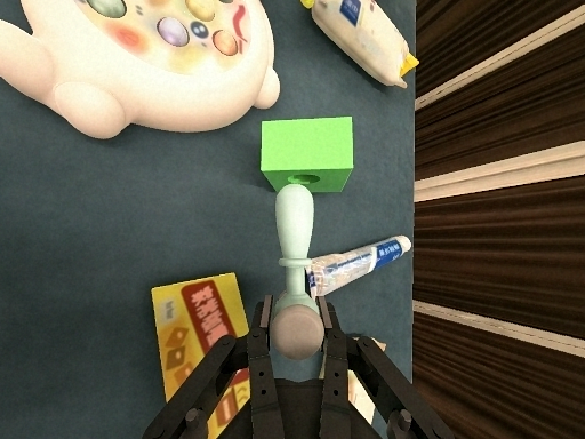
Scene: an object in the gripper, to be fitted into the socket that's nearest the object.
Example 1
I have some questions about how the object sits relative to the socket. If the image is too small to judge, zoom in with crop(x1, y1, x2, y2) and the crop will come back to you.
crop(150, 100, 400, 350)
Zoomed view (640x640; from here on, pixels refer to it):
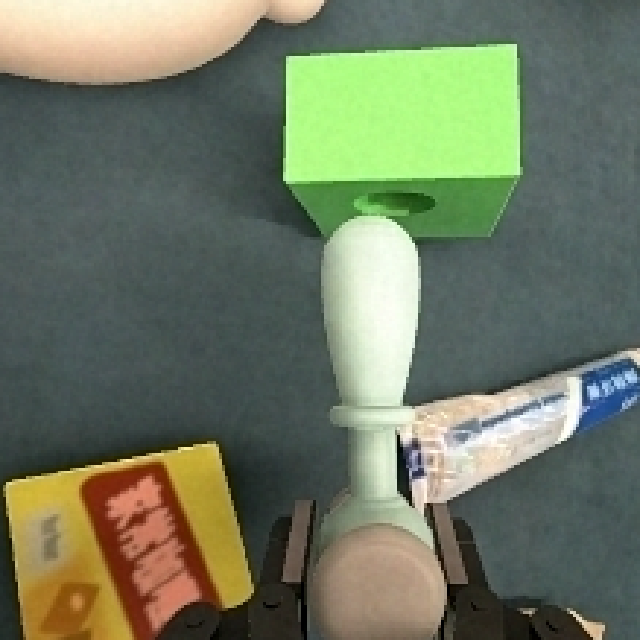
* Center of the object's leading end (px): [370, 216]
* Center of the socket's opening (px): [394, 204]
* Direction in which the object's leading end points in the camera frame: [-0.01, -0.99, 0.14]
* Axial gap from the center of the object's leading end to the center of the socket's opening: 14 mm
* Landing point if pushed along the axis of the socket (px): [370, 176]

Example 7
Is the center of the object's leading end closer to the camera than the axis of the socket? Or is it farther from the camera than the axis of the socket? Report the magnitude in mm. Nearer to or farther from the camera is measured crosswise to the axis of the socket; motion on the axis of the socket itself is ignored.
Unclear from this view: probably between 35 mm closer and 18 mm closer. I'd look again from closer, or from another side.

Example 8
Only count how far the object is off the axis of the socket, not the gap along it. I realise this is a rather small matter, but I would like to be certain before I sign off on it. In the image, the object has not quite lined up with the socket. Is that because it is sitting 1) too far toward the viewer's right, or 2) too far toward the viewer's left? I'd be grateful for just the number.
2

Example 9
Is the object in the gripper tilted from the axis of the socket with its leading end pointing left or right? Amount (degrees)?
1° left

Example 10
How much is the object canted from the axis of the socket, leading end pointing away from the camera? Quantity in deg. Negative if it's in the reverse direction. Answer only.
+1
